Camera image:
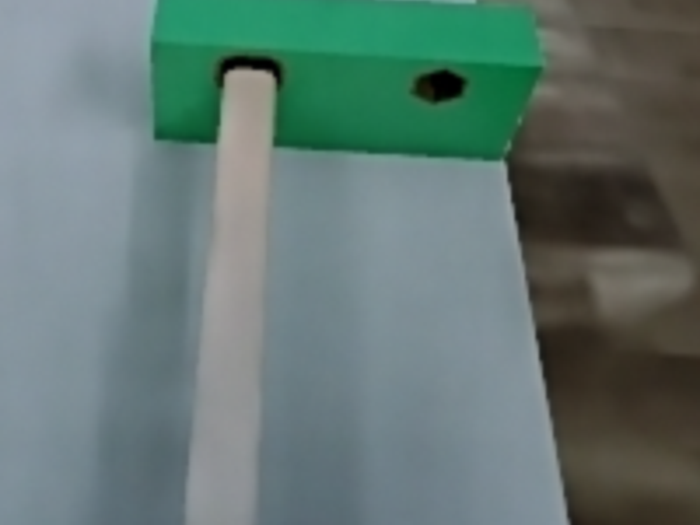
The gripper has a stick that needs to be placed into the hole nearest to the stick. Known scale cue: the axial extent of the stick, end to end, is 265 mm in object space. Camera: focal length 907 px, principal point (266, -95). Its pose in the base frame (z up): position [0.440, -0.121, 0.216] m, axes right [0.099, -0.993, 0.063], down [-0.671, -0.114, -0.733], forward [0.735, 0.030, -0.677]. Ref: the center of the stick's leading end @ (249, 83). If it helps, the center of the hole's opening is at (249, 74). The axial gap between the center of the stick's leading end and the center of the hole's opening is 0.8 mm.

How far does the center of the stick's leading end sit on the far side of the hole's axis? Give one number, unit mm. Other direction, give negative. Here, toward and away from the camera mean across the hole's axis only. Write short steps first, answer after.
Leading end at (249, 83), hole at (249, 74)
Gap along the axis ≈ 0.8 mm
Pushed straight in, it lands at (249, 80)
Its miss has a component of 5.8 px farther from the camera
Scale that way ≈ 2.36 px/mm
Offset = 5.8 / 2.36 = 2.5 mm
So: 2.5

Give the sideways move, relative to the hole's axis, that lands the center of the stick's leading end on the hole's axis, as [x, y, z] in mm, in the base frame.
[0.0, 0.2, 2.4]

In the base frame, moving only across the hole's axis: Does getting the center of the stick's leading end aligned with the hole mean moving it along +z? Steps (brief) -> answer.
Move right ≈ -0.1 mm, along [0.07, -1.00, 0.02]
Move farther from the camera ≈ -2.4 mm, along [0.00, -0.02, -1.00]
z: -0.1 × 0.02 + -2.4 × -1.0 = 2.4 mm
So: yes

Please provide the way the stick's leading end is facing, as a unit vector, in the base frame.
[1.00, 0.06, 0.01]
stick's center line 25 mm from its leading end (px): (243, 170)
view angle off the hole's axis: 53°
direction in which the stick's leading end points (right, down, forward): [0.04, -0.68, 0.73]
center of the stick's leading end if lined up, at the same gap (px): (249, 77)
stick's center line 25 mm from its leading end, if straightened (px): (245, 169)
